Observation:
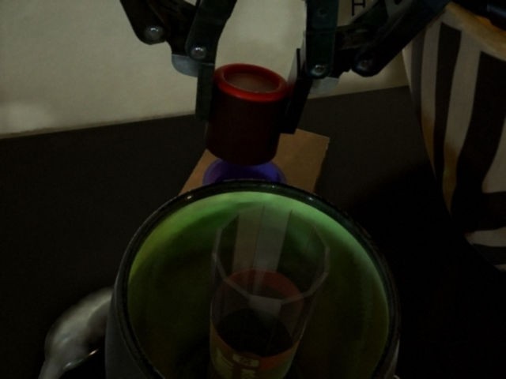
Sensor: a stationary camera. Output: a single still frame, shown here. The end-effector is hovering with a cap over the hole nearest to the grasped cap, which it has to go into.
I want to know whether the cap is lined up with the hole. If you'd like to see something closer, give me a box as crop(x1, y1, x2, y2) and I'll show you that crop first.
crop(90, 50, 360, 320)
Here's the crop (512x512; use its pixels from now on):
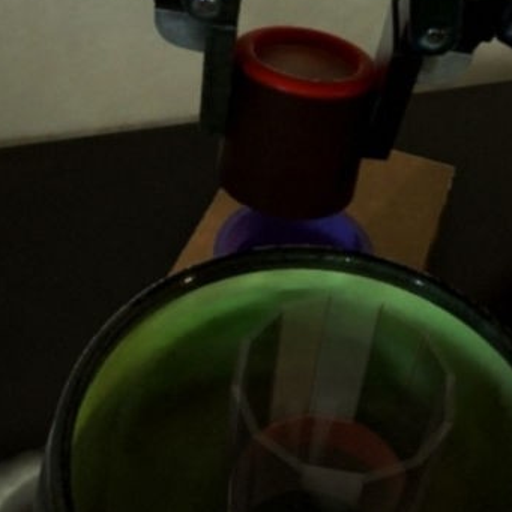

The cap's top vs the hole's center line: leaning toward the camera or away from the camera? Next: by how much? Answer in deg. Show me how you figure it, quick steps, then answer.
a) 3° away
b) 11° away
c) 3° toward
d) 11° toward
If it were straight, the cap would be seen about 48° from end-on
It's seen about 59° from end-on
Its top leans 59 - 48 = 11° away from the camera, so its bottom points toward the camera
Answer: b

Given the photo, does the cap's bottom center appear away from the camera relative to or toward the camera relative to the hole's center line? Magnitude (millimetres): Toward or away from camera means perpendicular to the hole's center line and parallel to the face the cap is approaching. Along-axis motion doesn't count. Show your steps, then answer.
Bottom at [285, 180], hole at [294, 251]
Gap along the axis ≈ 33.4 mm
Pushed straight in, it lands at [277, 263]
Its miss has a component of 13.8 px toward the camera
Scale that way ≈ 2.37 px/mm
Offset = 13.8 / 2.37 = 5.8 mm
Answer: 5.8 mm toward

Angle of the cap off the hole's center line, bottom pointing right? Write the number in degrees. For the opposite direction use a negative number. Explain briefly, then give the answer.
Bottom at [285, 180]
30 mm back along its center line: [304, 81]
If it were straight, that would be at [294, 91]
The difference has a component of 8.7 px right
At about 3.95 px/mm, that's 8.7 / 3.95 = 2.2 mm
Its top leans asin(2.2 / 30) = 4° that way, so its bottom points left
Answer: -4
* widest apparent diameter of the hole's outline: 141 px
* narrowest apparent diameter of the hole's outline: 102 px
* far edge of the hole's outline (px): [299, 202]
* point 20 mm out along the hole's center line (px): [299, 203]
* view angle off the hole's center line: 44°
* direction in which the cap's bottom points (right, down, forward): [-0.17, 0.79, 0.59]
